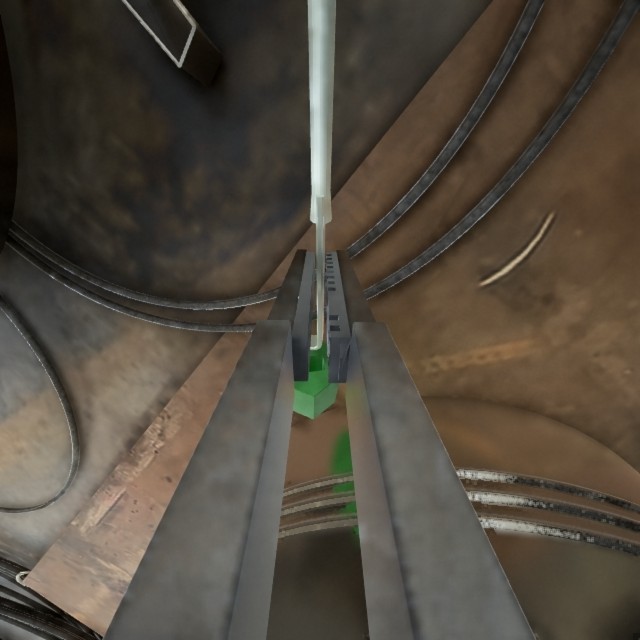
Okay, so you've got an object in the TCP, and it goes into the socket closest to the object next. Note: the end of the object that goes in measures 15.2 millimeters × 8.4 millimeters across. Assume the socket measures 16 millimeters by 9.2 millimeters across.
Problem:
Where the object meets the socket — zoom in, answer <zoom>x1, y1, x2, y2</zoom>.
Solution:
<zoom>230, 300, 330, 400</zoom>
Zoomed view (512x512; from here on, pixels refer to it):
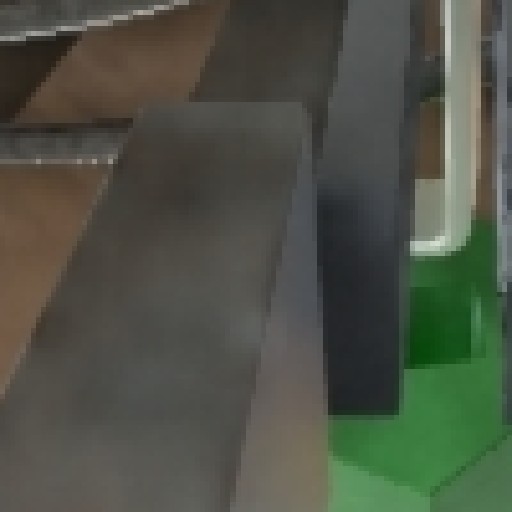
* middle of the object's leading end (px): (396, 222)
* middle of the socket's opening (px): (407, 328)
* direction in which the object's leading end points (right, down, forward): [0.00, 0.68, 0.73]
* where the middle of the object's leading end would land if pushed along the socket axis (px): (398, 302)
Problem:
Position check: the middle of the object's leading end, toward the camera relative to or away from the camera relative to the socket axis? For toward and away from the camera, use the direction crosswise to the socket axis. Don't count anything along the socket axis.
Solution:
away
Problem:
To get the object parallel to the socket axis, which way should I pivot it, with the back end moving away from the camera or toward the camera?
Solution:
toward
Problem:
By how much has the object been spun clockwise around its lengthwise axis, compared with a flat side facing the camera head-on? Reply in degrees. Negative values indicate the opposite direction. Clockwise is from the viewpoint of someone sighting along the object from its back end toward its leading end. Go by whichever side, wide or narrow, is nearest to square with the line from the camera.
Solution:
10.4
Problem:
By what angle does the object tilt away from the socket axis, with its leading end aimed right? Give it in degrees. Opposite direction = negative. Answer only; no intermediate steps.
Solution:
1.0
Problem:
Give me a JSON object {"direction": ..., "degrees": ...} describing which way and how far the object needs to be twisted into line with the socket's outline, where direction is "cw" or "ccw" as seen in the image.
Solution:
{"direction": "ccw", "degrees": 14.7}
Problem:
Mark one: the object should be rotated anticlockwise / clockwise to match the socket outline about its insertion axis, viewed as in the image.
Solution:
anticlockwise
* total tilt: 8.3 degrees
